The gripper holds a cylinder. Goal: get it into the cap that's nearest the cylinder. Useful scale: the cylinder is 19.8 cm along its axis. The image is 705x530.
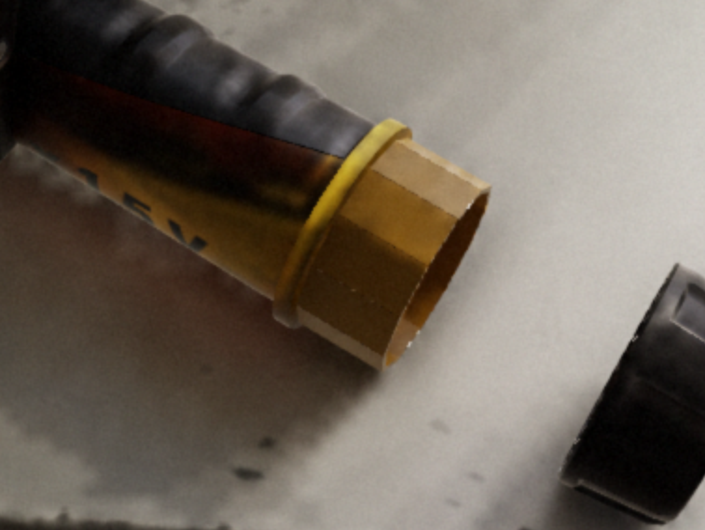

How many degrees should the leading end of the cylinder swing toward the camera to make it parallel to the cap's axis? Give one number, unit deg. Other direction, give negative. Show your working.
If it were straight, the cylinder would be seen about 96° from end-on
It's seen about 97° from end-on
Its tail end leans 97 - 96 = 1° away from the camera, so its leading end points toward the camera
Answer: -1
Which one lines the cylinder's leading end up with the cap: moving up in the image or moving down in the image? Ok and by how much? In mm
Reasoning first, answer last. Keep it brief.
Leading end at (438, 278), cap at (617, 368)
Gap along the axis ≈ 42.7 mm
Pushed straight in, it lands at (611, 378)
Its miss has a component of 12.0 px down in the image
Scale that way ≈ 4.76 px/mm
Offset = 12.0 / 4.76 = 2.5 mm
Answer: Up, 2.5 mm
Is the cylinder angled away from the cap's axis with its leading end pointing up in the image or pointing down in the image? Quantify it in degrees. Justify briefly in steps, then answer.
Leading end at (438, 278)
50 mm back along its center line: (243, 165)
If it were straight, that would be at (242, 164)
The difference has a component of 0.1 px down in the image
At about 4.58 px/mm, that's 0.1 / 4.58 = 0.0 mm
Its tail end leans asin(0.0 / 50) = 0° that way
Answer: 0°
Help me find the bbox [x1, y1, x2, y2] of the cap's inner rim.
[562, 270, 671, 466]
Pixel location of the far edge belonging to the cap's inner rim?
(615, 367)
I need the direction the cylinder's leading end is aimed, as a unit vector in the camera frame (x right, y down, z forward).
[0.86, 0.48, -0.15]
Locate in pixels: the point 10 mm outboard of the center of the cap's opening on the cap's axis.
(575, 344)
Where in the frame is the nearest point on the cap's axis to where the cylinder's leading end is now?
(443, 267)
